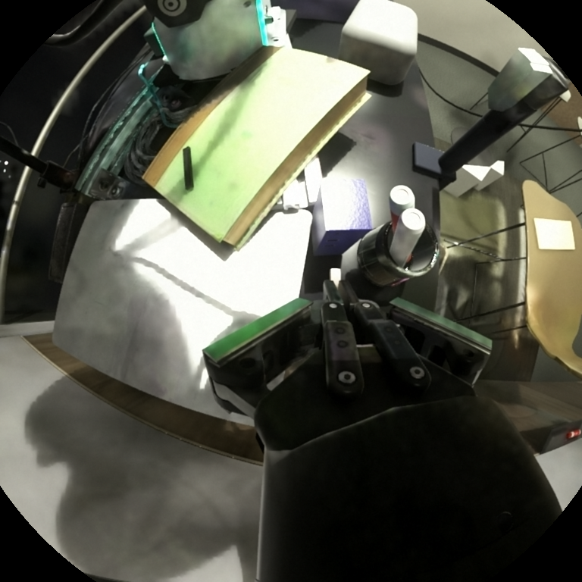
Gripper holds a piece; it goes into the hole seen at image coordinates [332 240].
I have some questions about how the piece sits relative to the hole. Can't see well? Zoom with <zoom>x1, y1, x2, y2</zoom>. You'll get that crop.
<zoom>290, 210, 390, 310</zoom>
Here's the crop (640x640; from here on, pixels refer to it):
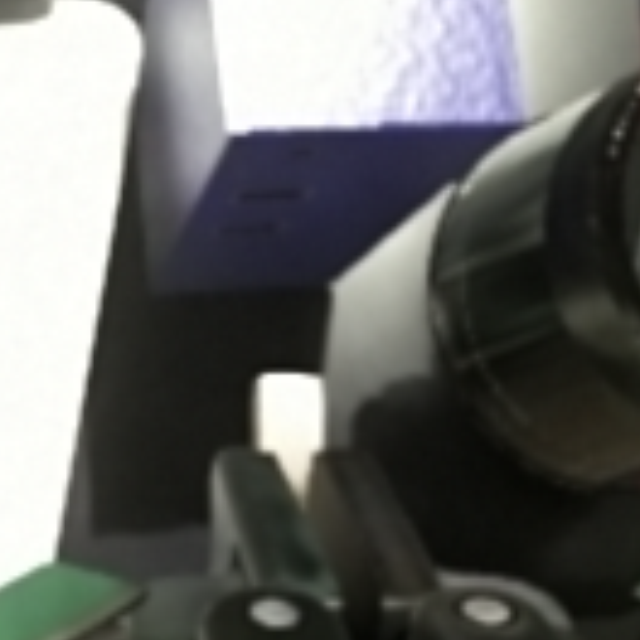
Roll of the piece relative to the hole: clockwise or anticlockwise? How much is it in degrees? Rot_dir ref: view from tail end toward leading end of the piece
Can't tell exactly from this view: somewhere between 27 deg clockwise and 8 deg anticlockwise. I'd look again from closer, or from another side.
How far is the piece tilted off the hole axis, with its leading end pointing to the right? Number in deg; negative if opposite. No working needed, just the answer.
5
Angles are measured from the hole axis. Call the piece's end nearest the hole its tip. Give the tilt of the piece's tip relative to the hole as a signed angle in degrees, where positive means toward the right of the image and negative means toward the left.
+5°
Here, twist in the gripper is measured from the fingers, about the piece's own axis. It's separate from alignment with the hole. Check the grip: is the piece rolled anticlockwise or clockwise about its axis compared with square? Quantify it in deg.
Unclear from this view: somewhere between 26 deg clockwise and 8 deg anticlockwise. A closer look or another angle would help.
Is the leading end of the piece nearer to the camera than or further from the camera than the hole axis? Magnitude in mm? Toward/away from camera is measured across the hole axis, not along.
Can't tell exactly from this view: somewhere between 18.0 mm nearer and 6.0 mm nearer. A closer look or another angle would help.
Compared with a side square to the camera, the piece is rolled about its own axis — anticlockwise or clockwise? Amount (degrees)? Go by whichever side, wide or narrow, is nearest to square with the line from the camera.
Can't tell exactly from this view: probably between 24 deg clockwise and 11 deg anticlockwise. I'd look again from closer, or from another side.
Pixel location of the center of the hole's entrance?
(272, 195)
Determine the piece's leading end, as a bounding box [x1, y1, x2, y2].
[253, 375, 324, 380]
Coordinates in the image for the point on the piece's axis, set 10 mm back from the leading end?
(288, 466)
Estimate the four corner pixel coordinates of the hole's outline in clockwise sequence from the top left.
(241, 192), (309, 189), (302, 197), (236, 201)
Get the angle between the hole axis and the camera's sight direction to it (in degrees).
78 deg
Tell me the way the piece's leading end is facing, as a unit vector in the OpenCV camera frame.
[0.02, -1.00, 0.00]
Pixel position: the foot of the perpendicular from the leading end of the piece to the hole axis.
(290, 385)
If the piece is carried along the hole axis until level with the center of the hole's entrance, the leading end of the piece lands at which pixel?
(270, 178)
